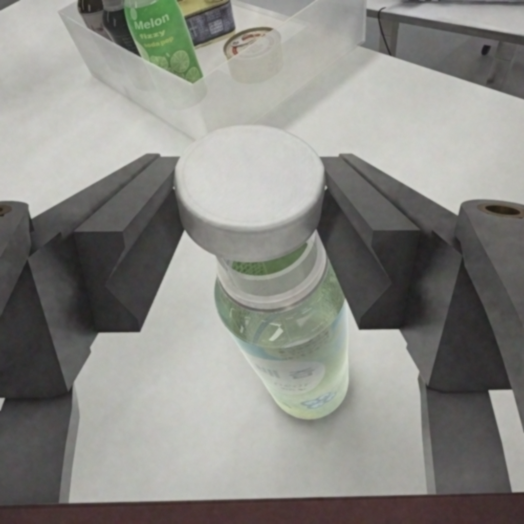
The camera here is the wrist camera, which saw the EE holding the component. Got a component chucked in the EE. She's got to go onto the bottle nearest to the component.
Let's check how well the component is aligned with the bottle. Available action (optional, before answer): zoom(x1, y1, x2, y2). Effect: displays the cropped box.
zoom(180, 130, 390, 340)
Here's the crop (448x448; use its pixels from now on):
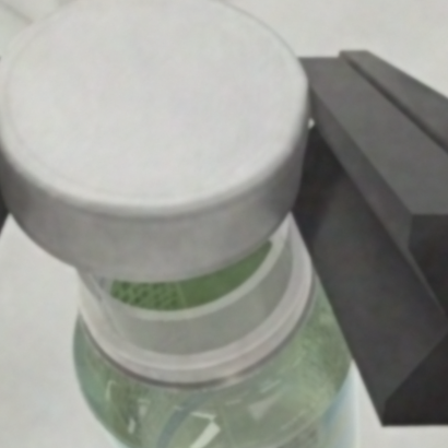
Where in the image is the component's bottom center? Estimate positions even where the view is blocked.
(150, 158)
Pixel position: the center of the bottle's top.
(177, 224)
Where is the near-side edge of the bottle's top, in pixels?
(206, 315)
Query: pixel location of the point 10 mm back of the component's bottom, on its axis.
(149, 103)
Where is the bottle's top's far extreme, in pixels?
(151, 146)
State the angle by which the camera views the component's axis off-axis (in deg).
42
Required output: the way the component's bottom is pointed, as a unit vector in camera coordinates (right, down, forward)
[-0.01, 0.55, 0.83]
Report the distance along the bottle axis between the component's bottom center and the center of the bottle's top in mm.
19 mm
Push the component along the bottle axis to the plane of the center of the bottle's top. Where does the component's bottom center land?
(176, 239)
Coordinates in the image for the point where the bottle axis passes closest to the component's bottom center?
(151, 141)
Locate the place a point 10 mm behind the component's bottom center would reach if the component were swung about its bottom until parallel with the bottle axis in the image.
(133, 105)
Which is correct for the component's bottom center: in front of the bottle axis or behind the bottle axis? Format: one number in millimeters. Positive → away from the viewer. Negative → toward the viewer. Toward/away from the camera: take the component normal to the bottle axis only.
-3
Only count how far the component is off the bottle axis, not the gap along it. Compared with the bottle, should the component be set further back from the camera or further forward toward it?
Further back
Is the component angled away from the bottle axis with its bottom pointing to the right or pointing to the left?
Left
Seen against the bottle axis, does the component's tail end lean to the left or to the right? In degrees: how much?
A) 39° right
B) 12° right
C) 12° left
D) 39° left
B
